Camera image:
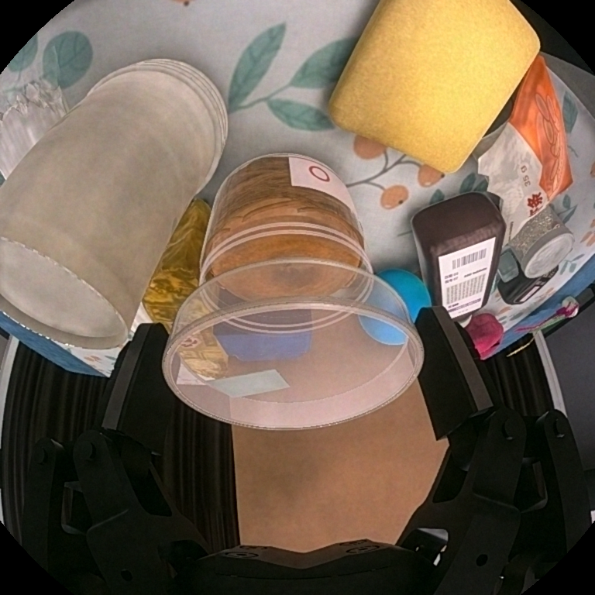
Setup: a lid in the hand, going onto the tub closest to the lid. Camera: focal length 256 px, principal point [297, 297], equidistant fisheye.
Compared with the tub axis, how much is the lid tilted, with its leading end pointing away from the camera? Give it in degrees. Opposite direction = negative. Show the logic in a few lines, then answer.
If it were straight, the lid would be seen about 71° from end-on
It's seen about 57° from end-on
Its back end leans 71 - 57 = 14° nearer to the camera, so its leading end points further from the camera
=> 14

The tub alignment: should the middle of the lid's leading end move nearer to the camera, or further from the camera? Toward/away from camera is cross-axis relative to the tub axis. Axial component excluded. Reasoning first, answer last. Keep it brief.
Leading end at [292, 356], tub at [287, 296]
Gap along the axis ≈ 33.7 mm
Pushed straight on, it lands at [287, 278]
Its miss has a component of 18.1 px nearer to the camera
Scale that way ≈ 1.3 px/mm
Offset = 18.1 / 1.3 = 13.9 mm
=> Further

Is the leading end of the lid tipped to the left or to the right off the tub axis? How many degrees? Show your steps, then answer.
Leading end at [292, 356]
10 mm back along its center line: [294, 381]
If it were straight, that would be at [294, 384]
The difference has a component of 0.4 px to the left
At about 3.03 px/mm, that's 0.4 / 3.03 = 0.1 mm
Its back end leans asin(0.1 / 10) = 1° that way, so its leading end points to the right
=> 1° right
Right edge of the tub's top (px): [372, 291]
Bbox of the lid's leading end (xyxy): [172, 256, 410, 402]
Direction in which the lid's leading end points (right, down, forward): [-0.06, -0.69, 0.72]
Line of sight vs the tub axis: 57°
